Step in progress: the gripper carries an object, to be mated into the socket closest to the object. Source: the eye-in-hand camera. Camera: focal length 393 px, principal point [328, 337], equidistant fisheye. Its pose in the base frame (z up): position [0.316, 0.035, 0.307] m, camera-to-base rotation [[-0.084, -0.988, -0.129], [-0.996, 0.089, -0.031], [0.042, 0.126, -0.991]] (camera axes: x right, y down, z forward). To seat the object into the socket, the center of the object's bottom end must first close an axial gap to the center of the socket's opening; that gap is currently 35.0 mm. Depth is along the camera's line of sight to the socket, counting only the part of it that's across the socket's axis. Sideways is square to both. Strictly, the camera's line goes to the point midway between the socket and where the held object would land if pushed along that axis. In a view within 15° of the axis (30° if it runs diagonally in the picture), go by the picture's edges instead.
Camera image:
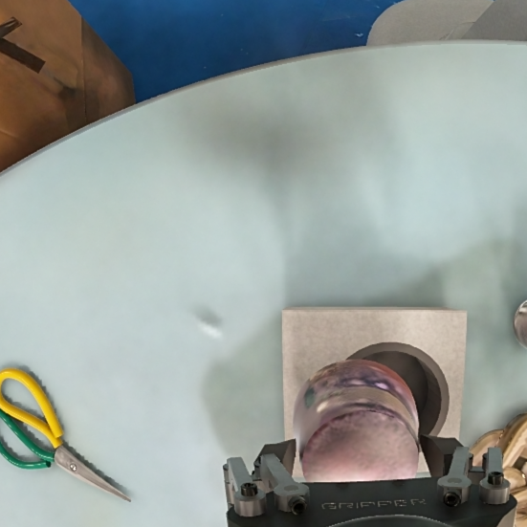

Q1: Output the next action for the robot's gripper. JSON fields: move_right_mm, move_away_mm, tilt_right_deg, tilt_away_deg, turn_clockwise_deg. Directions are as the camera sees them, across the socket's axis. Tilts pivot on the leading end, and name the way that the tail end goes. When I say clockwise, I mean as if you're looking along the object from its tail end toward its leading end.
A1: {"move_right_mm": 25.6, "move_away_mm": 15.1, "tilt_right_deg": 4, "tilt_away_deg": -3, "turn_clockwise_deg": 0}

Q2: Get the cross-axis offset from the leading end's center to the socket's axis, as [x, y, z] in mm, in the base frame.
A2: [-4.8, -29.3, 0.0]

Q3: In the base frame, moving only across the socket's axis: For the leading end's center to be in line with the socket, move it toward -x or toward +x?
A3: -x

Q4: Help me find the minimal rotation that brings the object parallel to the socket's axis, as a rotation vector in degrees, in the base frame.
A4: [3, 4, 0]

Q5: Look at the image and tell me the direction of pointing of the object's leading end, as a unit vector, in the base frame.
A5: [0.07, -0.06, -1.00]
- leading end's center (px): [354, 419]
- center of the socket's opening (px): [388, 405]
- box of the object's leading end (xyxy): [292, 359, 415, 472]
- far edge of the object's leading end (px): [379, 466]
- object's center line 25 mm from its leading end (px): [356, 435]
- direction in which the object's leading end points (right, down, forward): [0.01, -0.20, 0.98]
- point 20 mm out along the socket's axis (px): [393, 414]
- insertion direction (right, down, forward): [-0.04, -0.13, 0.99]
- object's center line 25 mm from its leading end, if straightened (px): [359, 432]
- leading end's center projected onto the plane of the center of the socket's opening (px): [349, 404]
